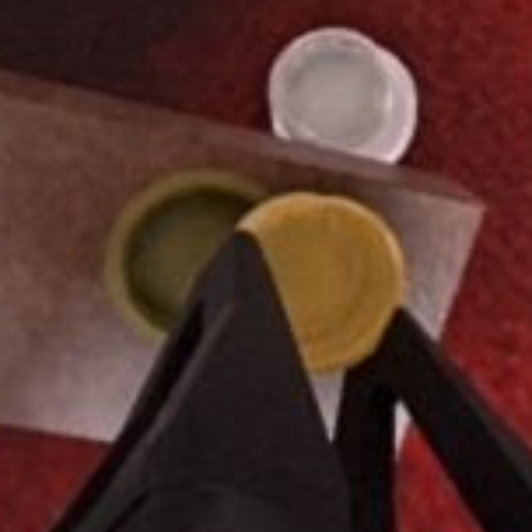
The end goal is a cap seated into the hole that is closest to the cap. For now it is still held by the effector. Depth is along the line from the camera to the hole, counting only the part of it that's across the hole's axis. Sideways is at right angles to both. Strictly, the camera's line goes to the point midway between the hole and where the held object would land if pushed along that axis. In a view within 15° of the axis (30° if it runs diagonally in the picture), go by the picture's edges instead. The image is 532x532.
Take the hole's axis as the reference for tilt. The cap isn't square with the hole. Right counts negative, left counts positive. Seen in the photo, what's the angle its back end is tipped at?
-10°

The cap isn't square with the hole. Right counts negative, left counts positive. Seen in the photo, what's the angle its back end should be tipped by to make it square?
10°

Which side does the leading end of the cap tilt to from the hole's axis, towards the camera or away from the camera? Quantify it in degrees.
5° away

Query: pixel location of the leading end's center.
[296, 272]

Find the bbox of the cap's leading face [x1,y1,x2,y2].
[218, 192, 371, 349]

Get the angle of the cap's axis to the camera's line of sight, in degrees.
22

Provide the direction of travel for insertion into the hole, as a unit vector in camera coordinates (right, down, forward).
[-0.13, -0.32, 0.94]

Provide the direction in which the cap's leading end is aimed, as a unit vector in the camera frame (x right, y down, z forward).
[-0.25, -0.19, 0.95]

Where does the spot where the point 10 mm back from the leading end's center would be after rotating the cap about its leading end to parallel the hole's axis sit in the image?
[306, 291]

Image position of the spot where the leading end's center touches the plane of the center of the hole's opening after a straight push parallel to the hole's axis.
[284, 249]
